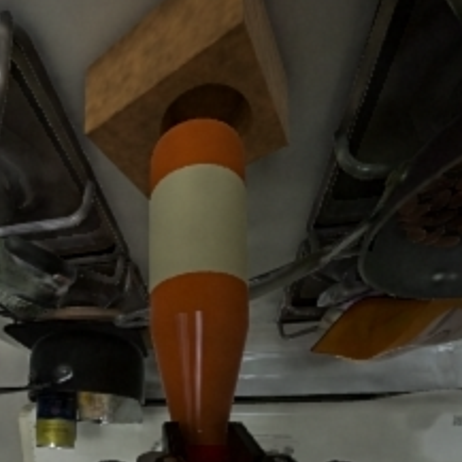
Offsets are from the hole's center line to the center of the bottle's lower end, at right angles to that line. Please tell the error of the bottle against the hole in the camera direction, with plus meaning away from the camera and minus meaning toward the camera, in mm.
-9.3 mm
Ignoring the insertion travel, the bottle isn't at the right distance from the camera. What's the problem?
It's too close to the camera.
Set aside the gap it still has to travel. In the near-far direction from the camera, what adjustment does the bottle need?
Move it farther from the camera.
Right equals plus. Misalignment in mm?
-4.6 mm
